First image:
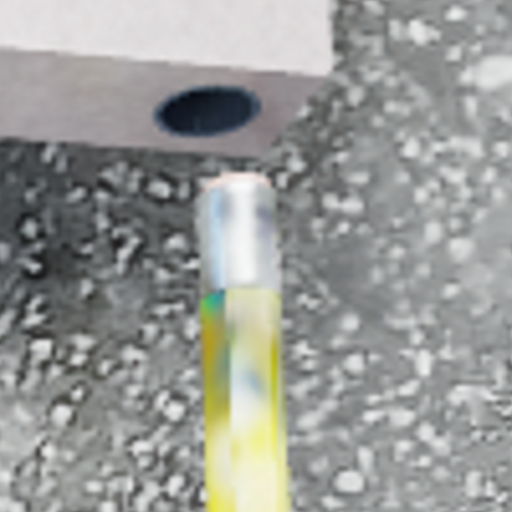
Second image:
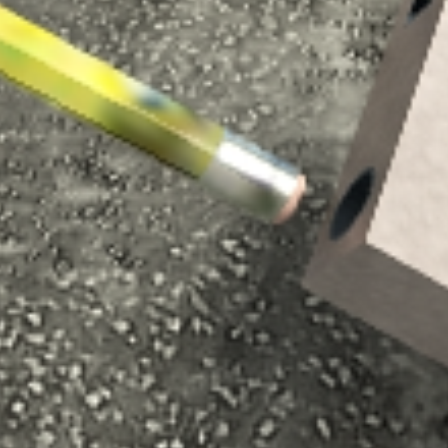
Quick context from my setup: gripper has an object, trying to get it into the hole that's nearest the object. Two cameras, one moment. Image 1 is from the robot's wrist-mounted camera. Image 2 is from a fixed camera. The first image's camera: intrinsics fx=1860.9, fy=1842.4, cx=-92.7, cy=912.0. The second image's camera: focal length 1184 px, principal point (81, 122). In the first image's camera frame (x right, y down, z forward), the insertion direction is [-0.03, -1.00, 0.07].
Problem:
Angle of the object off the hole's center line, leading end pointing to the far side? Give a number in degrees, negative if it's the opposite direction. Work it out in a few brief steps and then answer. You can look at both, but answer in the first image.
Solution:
Leading end at (232, 184)
20 mm back along its center line: (239, 388)
If it were straight, that would be at (241, 387)
The difference has a component of 1.0 px to the far side
At about 3.58 px/mm, that's 1.0 / 3.58 = 0.3 mm
Its tail end leans asin(0.3 / 20) = 1° that way, so its leading end points to the near side
Final answer: -1
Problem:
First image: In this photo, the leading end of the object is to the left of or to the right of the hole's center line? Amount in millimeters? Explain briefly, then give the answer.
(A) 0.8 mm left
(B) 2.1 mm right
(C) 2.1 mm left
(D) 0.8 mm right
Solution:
Leading end at (232, 184), hole at (206, 112)
Gap along the axis ≈ 6.4 mm
Pushed straight in, it lands at (229, 119)
Its miss has a component of 22.7 px right
Scale that way ≈ 10.74 px/mm
Offset = 22.7 / 10.74 = 2.1 mm
Final answer: B
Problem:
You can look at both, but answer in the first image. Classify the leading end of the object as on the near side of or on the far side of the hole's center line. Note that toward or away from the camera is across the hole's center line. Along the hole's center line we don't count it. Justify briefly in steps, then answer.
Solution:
The first image: leading end at (232, 184), hole at (206, 112)
The second image: leading end at (294, 199), hole at (351, 203)
Let g be the gap along the axis, d the offset away from the first image's camera, and s the offset to the right in the first image
s ≈ 2.1 mm
In the first image it looks 6.6 mm out along the axis: 0.89 g + 0.45 d = 6.6
In the second image it looks 2.8 mm across the axis (down is positive): 0.83 d + 0.56 s = 2.8
Solving: g = 6.4 mm, d = 2.0 mm
Final answer: Far side
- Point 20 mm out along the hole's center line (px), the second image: (206, 123)
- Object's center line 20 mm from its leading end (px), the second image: (146, 119)
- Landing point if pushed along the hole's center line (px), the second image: (341, 225)
